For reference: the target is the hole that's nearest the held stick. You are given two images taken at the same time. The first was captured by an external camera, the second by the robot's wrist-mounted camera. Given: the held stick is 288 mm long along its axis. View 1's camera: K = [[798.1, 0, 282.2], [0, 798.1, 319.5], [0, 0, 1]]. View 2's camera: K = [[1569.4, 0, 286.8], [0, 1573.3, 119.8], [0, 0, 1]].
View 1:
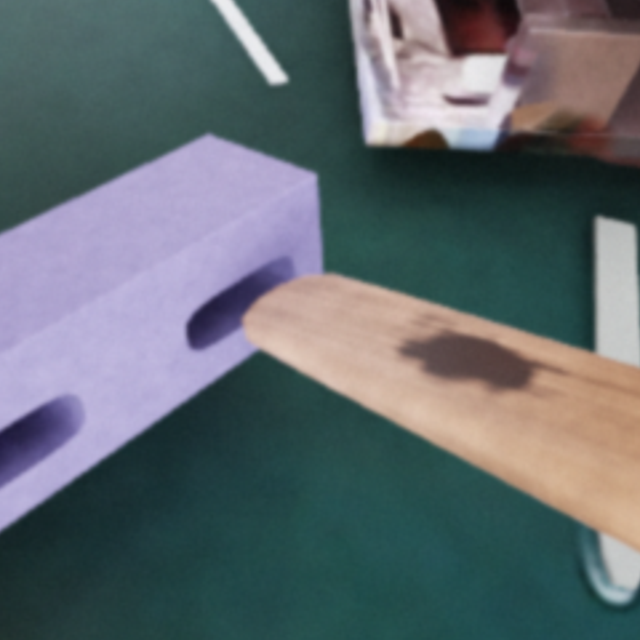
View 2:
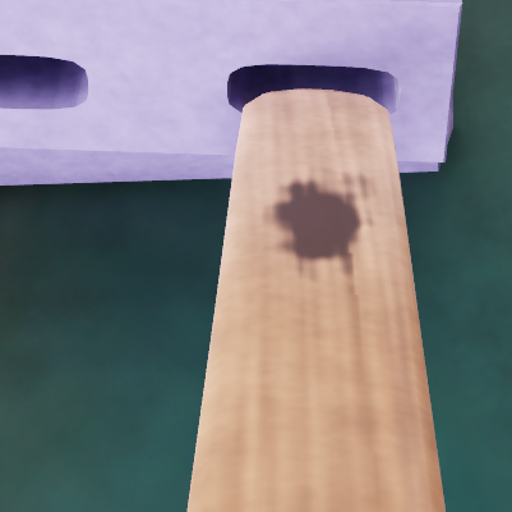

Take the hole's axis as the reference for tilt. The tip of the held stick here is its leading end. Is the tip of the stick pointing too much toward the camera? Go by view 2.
No

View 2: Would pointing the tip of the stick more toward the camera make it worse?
No

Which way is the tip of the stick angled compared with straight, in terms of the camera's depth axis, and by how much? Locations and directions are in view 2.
Away from the camera, 5°

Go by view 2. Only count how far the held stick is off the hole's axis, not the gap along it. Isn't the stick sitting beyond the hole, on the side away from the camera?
No

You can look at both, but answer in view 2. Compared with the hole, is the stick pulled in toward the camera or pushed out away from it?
Pulled in
